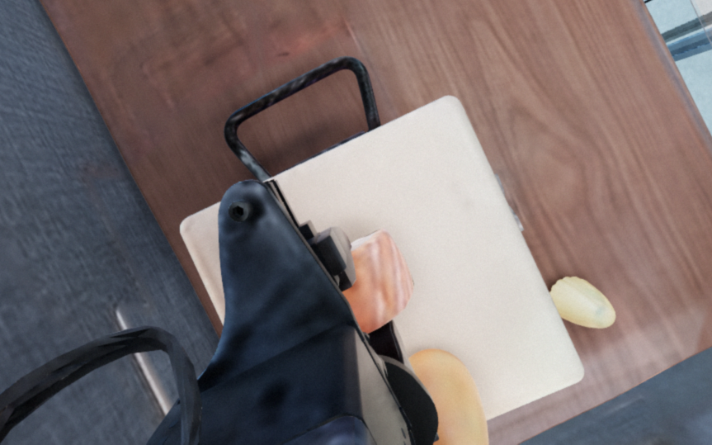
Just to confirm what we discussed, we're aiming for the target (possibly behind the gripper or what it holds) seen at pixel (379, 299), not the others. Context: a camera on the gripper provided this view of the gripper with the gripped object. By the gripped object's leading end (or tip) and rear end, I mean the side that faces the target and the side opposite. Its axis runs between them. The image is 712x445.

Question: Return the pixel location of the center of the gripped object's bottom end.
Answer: [349, 281]
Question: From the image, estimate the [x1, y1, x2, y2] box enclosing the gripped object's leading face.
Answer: [281, 223, 418, 337]
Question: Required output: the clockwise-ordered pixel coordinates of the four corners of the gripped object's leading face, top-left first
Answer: [281, 278], [386, 223], [418, 284], [312, 337]
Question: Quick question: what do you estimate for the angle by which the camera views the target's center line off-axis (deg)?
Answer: 20
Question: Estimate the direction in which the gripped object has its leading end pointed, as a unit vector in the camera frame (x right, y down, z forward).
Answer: [0.04, -0.02, 1.00]
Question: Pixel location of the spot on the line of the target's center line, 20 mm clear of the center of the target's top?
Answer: [384, 316]
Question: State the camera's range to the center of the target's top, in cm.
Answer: 17.8 cm
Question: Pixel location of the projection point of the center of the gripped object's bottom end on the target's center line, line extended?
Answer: [382, 311]
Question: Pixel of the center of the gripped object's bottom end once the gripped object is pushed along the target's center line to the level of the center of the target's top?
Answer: [348, 272]
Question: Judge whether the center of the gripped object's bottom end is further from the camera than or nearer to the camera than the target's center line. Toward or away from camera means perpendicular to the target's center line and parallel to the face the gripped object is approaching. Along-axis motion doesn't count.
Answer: nearer
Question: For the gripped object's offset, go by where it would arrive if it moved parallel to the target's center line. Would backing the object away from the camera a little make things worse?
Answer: No
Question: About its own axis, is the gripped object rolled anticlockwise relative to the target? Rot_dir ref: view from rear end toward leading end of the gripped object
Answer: yes
